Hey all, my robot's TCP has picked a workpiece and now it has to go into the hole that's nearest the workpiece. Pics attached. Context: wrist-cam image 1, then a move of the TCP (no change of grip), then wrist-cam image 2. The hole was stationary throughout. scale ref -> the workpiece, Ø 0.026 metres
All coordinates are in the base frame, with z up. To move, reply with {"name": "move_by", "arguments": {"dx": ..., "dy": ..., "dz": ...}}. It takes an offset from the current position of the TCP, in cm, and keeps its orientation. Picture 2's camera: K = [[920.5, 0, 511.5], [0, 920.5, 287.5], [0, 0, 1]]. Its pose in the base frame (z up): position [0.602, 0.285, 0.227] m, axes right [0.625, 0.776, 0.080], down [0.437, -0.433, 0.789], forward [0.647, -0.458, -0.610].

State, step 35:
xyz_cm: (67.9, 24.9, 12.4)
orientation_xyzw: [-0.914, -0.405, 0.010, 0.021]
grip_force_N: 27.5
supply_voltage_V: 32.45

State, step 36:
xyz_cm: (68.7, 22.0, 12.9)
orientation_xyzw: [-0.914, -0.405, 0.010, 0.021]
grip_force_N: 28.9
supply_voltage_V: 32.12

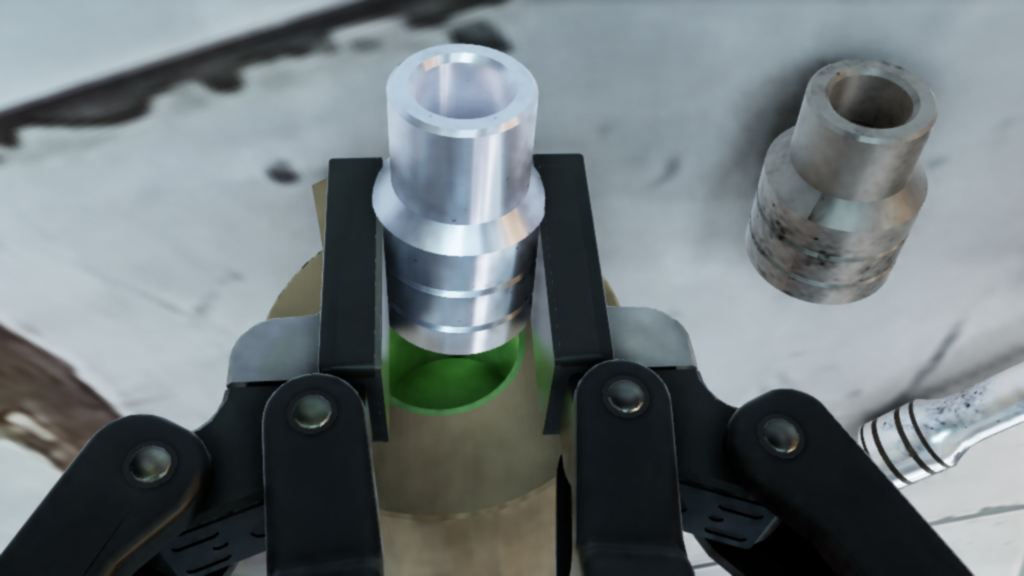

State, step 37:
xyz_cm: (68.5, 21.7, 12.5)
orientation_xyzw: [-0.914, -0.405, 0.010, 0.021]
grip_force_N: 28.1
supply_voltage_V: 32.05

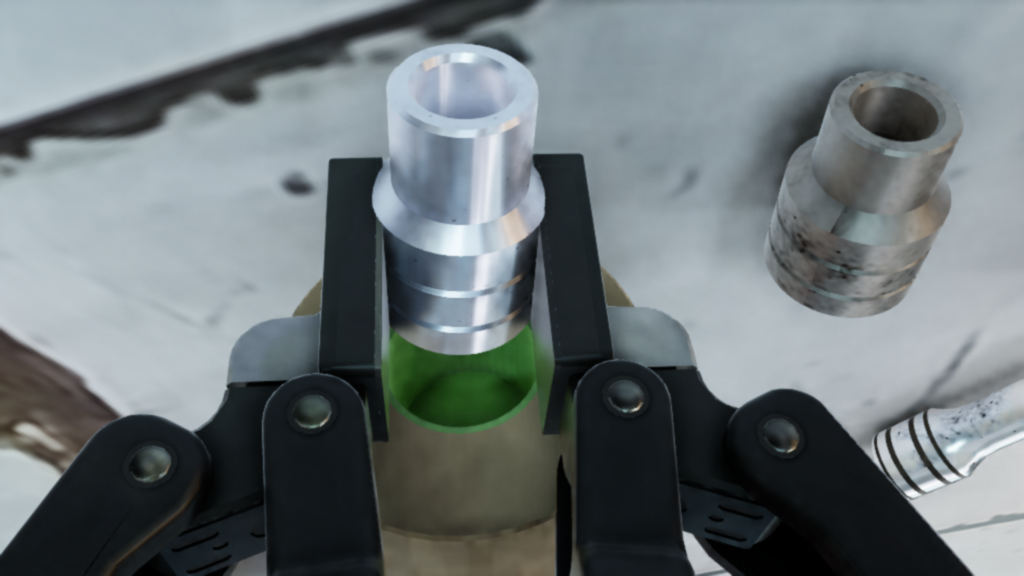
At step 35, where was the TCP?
(67.9, 24.9, 12.4)

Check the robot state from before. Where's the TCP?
(68.5, 21.7, 12.5)
